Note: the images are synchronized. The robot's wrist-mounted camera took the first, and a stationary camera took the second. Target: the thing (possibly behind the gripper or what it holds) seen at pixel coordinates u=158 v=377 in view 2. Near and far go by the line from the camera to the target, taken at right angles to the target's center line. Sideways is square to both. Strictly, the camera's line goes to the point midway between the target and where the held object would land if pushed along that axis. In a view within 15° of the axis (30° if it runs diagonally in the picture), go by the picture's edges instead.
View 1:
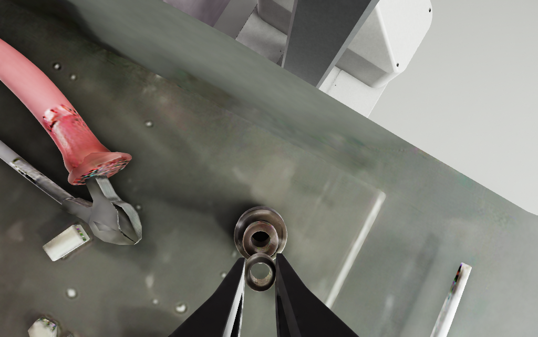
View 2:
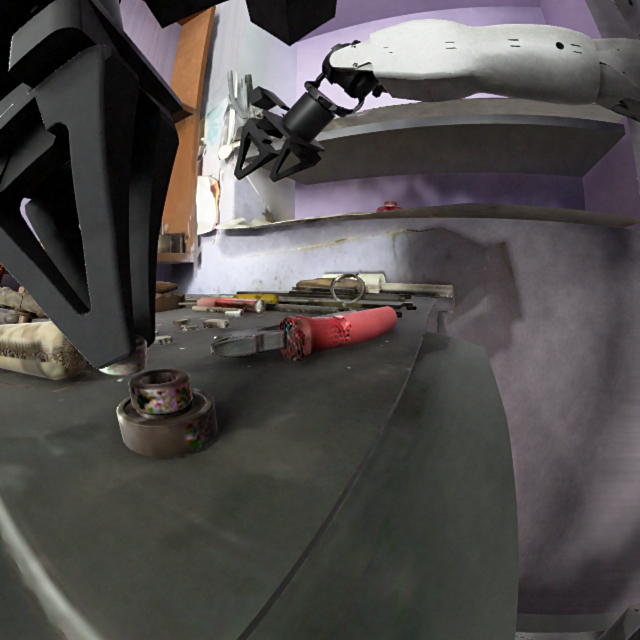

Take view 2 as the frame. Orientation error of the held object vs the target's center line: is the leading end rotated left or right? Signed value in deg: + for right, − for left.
-7.0
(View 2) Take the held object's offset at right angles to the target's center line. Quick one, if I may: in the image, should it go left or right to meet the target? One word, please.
right
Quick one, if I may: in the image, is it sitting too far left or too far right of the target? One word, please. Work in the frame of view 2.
left
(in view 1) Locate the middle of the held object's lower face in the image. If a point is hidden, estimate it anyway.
(260, 268)
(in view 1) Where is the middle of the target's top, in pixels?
(260, 241)
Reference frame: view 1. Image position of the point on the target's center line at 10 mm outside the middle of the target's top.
(260, 248)
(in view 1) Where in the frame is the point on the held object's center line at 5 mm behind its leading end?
(260, 271)
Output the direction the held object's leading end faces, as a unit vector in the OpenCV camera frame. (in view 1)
[-0.04, 0.16, 0.99]
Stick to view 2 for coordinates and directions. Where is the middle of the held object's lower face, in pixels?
(121, 367)
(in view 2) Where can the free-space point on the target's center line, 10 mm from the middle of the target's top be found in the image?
(154, 343)
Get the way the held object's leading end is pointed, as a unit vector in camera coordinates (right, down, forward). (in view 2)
[-0.14, 0.98, 0.15]
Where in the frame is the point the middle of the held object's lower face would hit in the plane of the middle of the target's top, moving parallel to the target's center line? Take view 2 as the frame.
(122, 375)
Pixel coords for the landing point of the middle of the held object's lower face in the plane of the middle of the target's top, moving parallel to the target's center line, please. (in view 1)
(260, 266)
